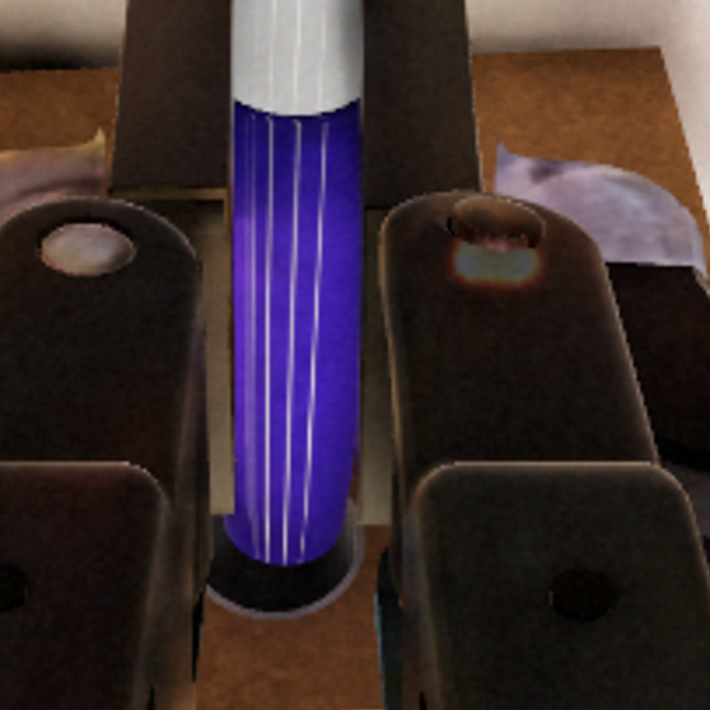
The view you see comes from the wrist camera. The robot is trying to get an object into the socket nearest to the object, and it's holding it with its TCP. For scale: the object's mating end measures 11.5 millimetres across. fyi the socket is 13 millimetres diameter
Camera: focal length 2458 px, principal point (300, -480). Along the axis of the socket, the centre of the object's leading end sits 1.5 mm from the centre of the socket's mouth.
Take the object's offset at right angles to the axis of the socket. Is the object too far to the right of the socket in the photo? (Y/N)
Y
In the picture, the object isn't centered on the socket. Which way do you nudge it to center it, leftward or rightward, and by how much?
Leftward, 1 mm
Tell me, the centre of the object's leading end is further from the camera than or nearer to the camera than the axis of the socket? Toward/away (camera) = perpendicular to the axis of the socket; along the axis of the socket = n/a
Further
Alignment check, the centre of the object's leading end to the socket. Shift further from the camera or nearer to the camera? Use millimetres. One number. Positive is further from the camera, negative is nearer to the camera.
-1
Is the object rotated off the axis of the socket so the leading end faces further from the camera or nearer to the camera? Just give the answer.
Nearer
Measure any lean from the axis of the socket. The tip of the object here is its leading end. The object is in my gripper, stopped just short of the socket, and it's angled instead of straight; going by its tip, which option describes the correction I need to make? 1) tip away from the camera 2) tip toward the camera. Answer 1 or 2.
1
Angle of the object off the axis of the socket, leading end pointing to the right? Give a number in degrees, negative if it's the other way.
-1
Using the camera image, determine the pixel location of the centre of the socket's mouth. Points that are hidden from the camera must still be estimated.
(273, 537)
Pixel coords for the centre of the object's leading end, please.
(283, 516)
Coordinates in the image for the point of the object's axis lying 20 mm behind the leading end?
(288, 320)
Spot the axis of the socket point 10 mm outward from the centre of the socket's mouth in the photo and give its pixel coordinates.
(274, 452)
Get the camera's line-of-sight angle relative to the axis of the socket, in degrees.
37°
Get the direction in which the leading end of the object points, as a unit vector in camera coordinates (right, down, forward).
[-0.02, 0.91, 0.42]
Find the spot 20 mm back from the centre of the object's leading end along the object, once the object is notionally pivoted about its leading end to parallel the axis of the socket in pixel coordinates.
(285, 340)
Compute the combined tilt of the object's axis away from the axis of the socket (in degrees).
6°
